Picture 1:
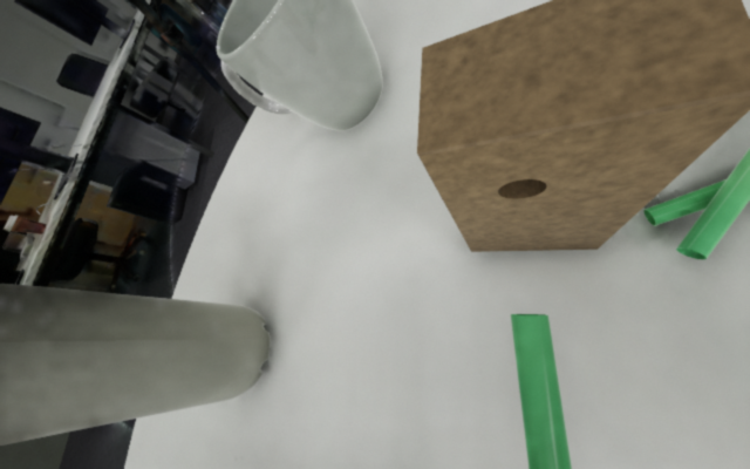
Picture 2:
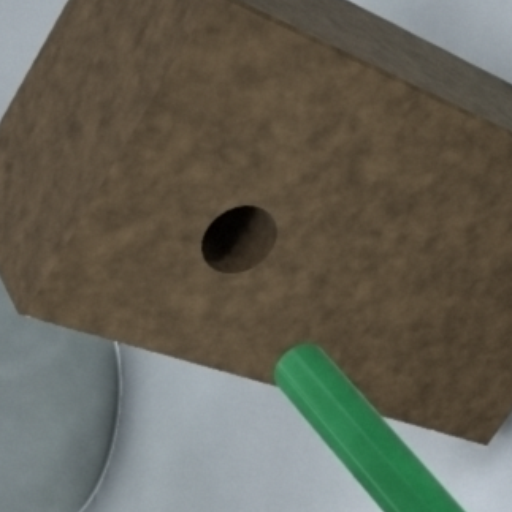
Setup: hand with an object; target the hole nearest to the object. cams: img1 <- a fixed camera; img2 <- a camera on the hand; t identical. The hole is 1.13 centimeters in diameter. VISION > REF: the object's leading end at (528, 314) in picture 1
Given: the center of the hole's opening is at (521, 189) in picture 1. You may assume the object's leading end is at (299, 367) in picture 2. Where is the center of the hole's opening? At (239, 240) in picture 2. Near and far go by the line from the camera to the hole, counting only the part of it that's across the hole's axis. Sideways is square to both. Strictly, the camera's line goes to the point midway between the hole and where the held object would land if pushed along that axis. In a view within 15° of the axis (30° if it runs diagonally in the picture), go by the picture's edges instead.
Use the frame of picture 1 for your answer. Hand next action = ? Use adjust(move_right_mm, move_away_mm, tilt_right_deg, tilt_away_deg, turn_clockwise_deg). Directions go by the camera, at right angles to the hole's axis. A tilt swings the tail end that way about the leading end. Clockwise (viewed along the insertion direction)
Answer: adjust(0.4, 4.9, -3, -4, 0)
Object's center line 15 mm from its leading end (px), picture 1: (539, 391)
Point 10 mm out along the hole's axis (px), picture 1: (524, 225)
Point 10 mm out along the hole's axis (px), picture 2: (266, 278)
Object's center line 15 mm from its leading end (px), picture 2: (358, 435)
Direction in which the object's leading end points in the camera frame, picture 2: [-0.55, -0.56, 0.62]
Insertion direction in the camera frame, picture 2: [-0.47, -0.60, 0.65]
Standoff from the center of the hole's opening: 32 mm
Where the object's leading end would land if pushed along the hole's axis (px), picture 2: (209, 233)
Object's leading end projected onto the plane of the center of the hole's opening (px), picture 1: (519, 181)

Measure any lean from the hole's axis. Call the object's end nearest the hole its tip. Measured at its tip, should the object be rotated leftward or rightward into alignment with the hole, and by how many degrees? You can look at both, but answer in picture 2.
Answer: Rightward, 5.0°

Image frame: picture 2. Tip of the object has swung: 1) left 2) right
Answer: 1

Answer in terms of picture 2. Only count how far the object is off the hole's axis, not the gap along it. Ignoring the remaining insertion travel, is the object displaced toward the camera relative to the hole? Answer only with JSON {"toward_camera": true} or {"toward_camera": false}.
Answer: {"toward_camera": true}

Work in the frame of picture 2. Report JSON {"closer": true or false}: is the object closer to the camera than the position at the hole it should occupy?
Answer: {"closer": true}
